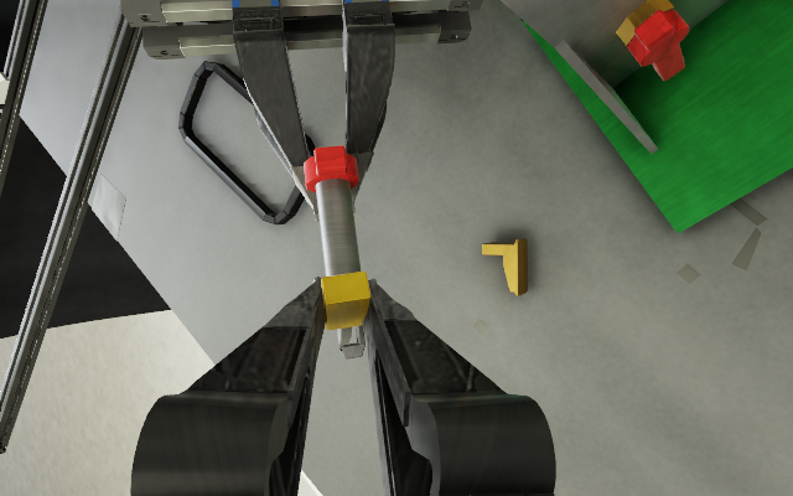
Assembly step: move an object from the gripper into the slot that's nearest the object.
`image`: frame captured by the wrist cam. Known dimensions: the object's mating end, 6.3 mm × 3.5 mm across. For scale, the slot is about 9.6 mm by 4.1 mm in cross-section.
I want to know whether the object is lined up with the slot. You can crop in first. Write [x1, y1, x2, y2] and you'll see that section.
[280, 280, 410, 410]
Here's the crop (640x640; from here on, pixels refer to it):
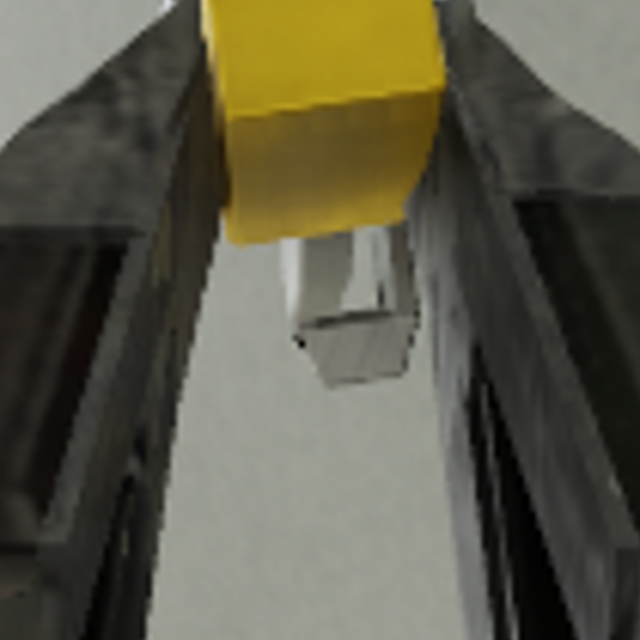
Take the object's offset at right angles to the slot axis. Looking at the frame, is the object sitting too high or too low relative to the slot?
Too low
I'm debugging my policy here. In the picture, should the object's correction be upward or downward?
Upward
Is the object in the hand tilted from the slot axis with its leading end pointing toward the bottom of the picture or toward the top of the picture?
down
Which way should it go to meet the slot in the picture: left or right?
Right
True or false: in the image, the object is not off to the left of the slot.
False
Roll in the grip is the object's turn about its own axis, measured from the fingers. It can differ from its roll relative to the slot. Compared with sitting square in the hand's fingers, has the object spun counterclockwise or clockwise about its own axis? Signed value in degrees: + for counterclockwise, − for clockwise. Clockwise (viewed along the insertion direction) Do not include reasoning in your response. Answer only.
10
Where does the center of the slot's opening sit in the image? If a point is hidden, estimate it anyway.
(347, 242)
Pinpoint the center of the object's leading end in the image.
(312, 291)
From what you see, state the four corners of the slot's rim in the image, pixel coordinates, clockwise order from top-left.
(306, 176), (370, 167), (388, 309), (323, 318)
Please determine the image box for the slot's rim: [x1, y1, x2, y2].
[306, 167, 388, 318]
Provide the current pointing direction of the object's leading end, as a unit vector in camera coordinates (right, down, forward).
[-0.10, 0.44, 0.89]
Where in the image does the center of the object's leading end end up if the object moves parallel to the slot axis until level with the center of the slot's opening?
(311, 295)
